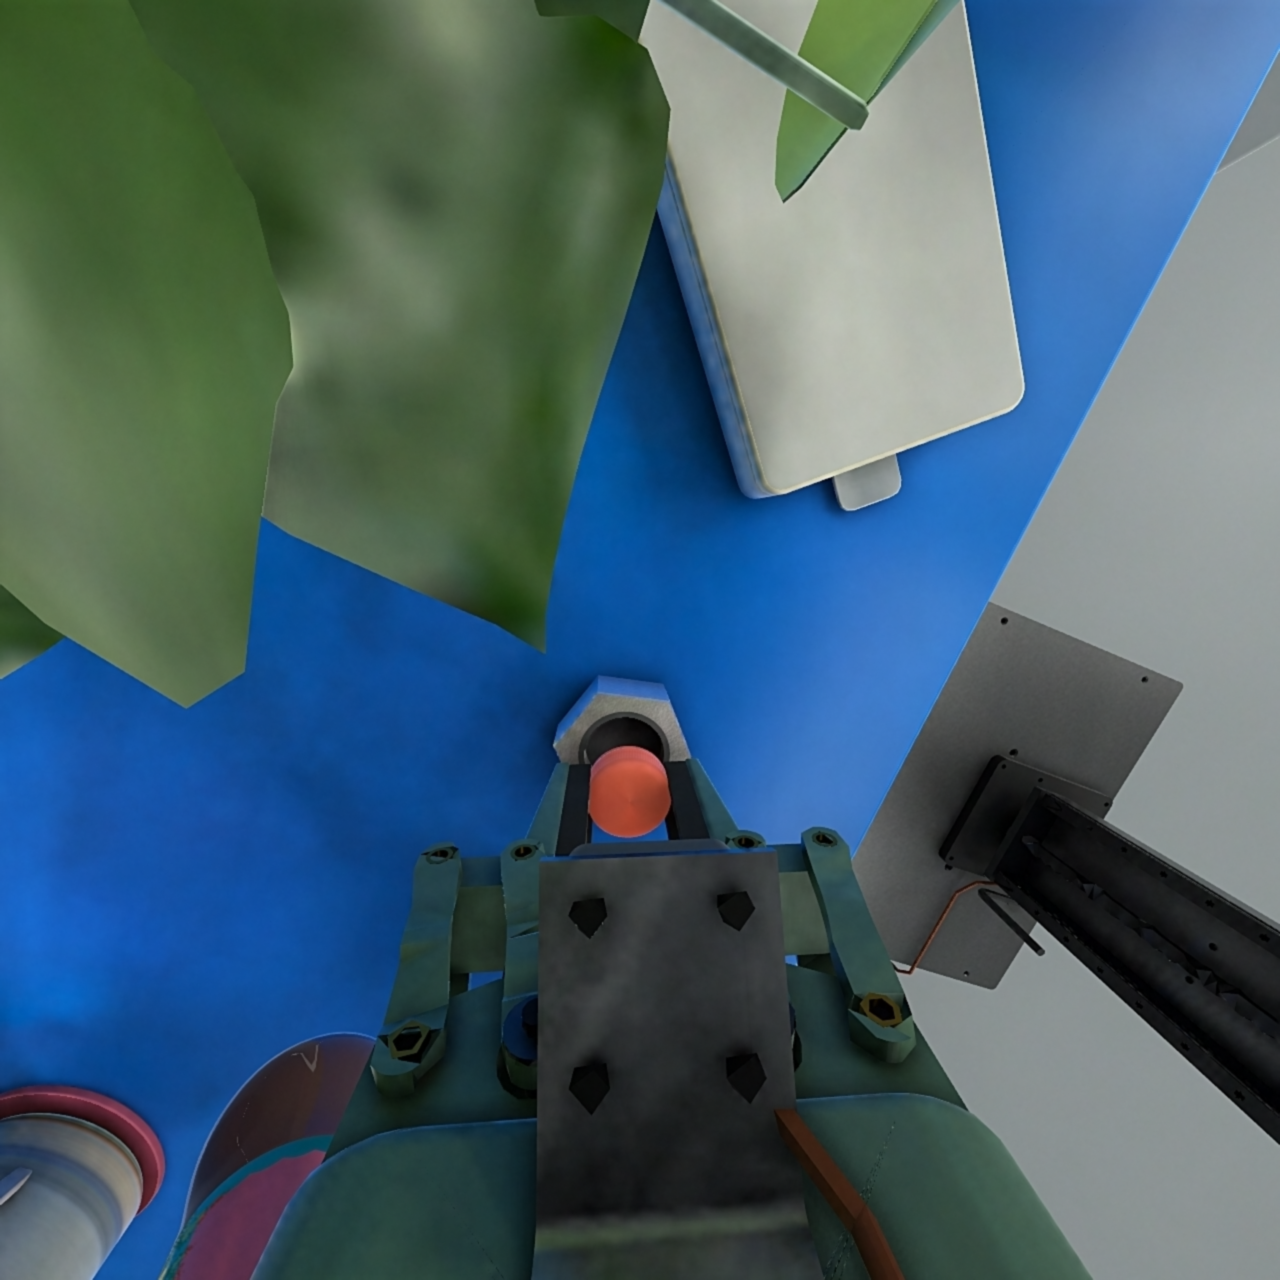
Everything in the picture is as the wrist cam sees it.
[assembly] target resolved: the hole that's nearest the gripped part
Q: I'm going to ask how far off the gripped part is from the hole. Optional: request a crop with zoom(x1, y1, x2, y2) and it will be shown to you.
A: zoom(560, 680, 710, 830)
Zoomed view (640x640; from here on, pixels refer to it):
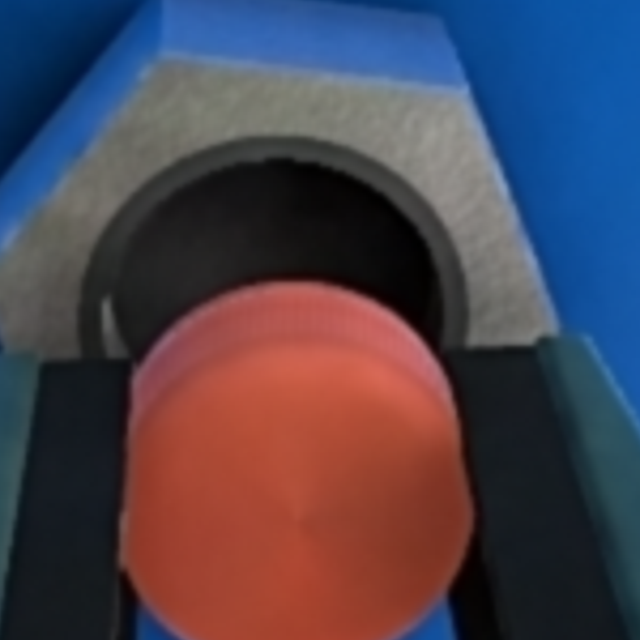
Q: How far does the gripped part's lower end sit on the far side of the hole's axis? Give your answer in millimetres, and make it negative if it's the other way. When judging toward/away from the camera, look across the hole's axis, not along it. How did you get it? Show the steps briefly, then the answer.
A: Leading end at [286, 429], hole at [274, 319]
Gap along the axis ≈ 11.3 mm
Pushed straight in, it lands at [281, 367]
Its miss has a component of 47.7 px further from the camera
Scale that way ≈ 10.48 px/mm
Offset = 47.7 / 10.48 = 4.6 mm
Answer: 4.6
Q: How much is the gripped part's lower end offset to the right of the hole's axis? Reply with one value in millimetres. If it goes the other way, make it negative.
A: 0.3
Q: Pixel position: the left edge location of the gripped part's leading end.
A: [121, 446]
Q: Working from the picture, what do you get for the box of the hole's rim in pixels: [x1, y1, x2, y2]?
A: [104, 160, 442, 474]
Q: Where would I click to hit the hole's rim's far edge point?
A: [287, 474]
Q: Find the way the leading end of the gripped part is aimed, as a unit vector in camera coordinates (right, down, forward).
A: [-0.08, -0.20, 0.98]
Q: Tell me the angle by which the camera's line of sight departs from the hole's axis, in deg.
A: 25 degrees
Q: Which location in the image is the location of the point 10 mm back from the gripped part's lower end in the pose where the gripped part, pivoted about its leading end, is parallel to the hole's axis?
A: [292, 491]
